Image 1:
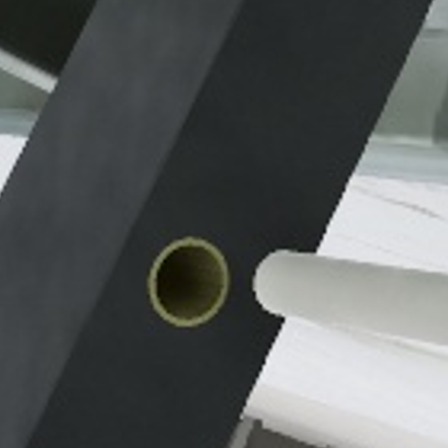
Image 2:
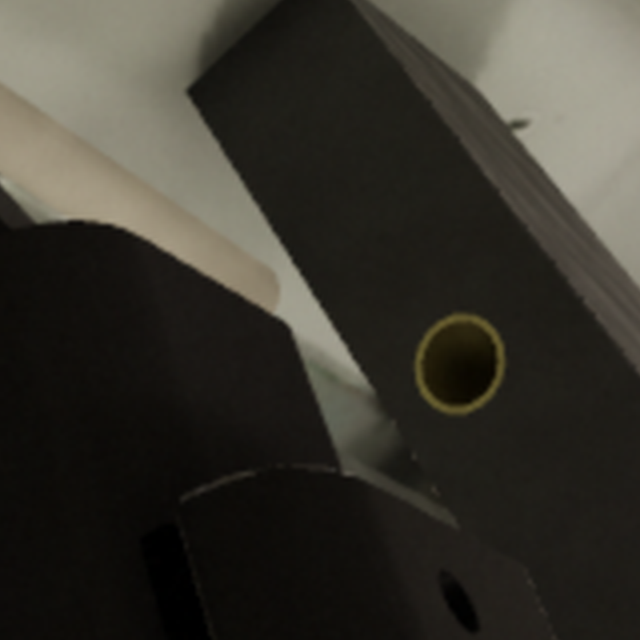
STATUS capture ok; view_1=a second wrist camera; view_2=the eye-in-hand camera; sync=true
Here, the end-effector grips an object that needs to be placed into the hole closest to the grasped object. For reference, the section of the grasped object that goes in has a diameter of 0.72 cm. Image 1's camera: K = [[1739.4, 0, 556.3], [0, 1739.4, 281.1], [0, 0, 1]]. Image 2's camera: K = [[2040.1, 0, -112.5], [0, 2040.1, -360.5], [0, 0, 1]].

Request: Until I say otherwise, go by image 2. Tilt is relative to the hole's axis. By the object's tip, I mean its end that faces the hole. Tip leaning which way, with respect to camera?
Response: Toward the camera.
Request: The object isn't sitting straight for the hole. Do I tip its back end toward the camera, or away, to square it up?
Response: Toward
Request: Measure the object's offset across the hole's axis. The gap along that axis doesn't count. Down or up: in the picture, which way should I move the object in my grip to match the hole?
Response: up
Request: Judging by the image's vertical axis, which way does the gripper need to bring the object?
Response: Up
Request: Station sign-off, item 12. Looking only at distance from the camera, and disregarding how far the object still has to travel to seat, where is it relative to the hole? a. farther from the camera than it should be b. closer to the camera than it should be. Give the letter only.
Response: a
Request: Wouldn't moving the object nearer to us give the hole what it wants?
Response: Yes
